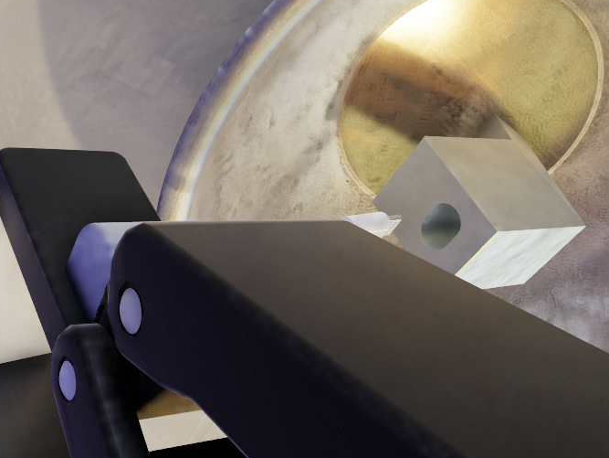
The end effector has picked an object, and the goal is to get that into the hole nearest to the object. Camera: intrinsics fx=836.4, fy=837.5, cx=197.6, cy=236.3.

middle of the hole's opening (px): (440, 226)
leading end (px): (395, 224)
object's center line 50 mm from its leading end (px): (245, 247)
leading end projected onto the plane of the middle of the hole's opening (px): (451, 221)

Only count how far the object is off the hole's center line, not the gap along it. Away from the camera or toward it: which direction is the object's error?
Toward the camera.

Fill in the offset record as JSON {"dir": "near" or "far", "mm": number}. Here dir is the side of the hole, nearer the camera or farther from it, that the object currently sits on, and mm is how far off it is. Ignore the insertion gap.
{"dir": "near", "mm": 3.4}

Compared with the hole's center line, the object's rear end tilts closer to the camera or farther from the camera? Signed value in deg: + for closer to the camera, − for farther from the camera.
3

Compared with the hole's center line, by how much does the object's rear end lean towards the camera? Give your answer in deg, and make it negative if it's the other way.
3

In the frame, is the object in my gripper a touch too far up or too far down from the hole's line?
up

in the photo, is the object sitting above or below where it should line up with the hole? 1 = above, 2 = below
1

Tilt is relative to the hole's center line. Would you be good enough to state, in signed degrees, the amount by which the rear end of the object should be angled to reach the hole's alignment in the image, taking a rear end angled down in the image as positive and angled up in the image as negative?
-4°

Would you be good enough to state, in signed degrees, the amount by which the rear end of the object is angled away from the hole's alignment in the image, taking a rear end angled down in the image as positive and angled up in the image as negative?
+4°
